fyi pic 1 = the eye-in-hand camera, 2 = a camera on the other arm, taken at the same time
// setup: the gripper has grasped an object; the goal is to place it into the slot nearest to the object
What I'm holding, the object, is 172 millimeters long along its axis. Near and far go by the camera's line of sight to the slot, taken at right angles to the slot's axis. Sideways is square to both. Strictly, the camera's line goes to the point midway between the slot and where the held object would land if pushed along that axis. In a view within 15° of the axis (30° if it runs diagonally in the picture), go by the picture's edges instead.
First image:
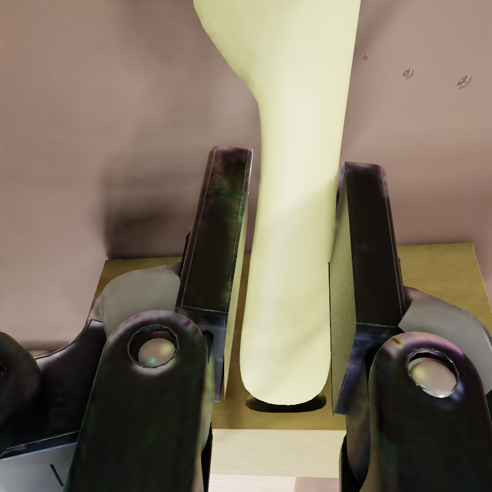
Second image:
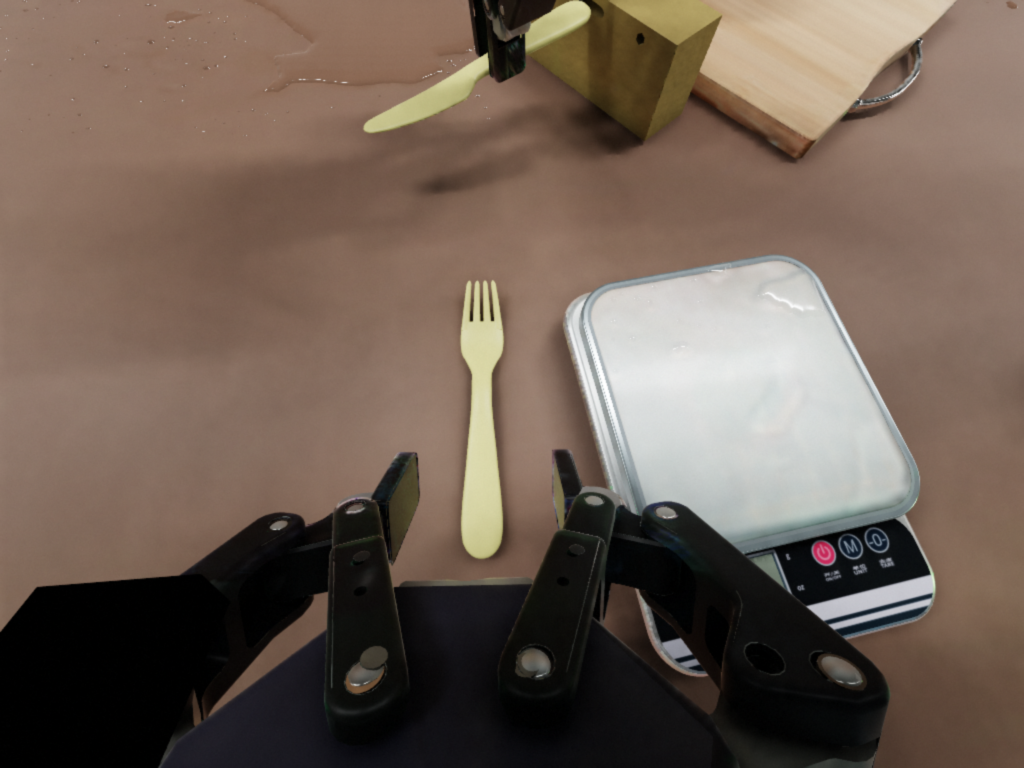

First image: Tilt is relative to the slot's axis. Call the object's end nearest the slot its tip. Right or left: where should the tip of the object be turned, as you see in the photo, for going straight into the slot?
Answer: right

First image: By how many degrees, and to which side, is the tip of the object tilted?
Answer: 10° to the left

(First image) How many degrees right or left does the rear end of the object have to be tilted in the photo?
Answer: 10° left.

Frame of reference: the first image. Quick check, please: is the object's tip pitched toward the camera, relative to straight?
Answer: Yes

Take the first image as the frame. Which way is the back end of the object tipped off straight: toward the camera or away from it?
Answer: The back end is tipped away from the camera.

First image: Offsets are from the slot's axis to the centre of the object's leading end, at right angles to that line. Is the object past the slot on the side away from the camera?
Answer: No

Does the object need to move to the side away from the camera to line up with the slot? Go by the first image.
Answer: Yes

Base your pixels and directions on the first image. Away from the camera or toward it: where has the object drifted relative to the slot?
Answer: Toward it

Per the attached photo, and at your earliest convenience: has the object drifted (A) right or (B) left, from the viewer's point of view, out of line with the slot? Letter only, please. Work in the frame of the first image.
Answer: B
